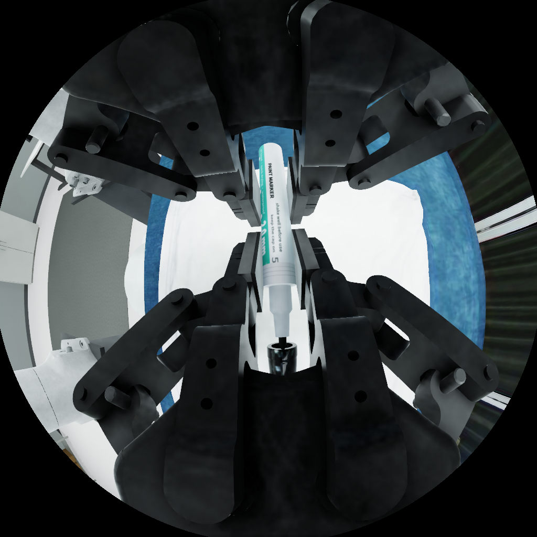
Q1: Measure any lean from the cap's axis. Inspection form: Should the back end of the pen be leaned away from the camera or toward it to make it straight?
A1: The back end should be leaned 6° toward the camera.
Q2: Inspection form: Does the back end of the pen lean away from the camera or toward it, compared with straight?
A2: The back end leans 6° away from the camera.
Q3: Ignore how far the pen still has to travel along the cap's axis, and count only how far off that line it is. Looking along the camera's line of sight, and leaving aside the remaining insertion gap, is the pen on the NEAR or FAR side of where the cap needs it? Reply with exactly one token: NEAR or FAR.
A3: NEAR
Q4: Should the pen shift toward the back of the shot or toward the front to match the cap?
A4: Toward the back
